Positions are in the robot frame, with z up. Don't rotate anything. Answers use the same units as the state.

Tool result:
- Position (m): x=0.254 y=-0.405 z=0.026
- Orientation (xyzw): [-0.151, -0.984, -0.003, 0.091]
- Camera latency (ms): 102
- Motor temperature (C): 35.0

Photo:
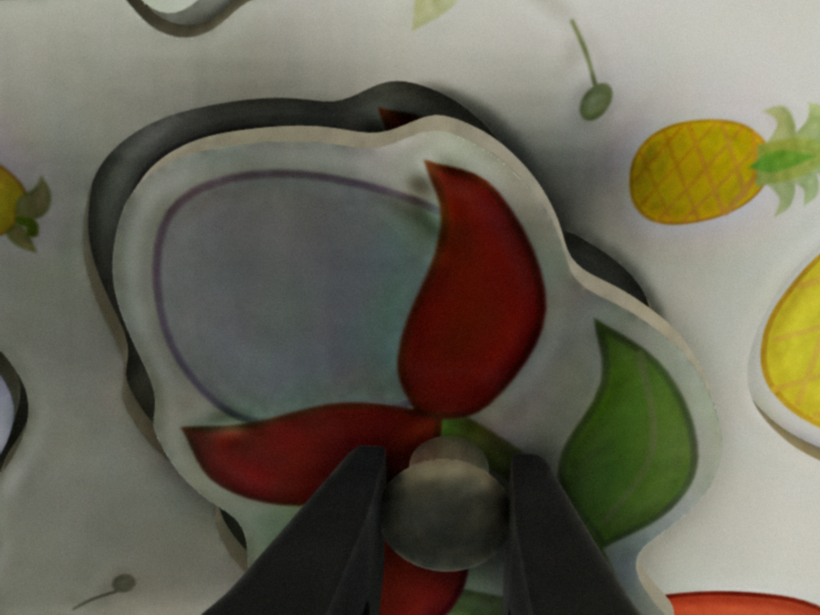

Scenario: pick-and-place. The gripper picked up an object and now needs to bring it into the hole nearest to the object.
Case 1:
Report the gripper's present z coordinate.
0.026
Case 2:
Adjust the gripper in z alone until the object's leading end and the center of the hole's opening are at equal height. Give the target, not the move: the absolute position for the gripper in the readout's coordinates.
x=0.254 y=-0.405 z=0.018
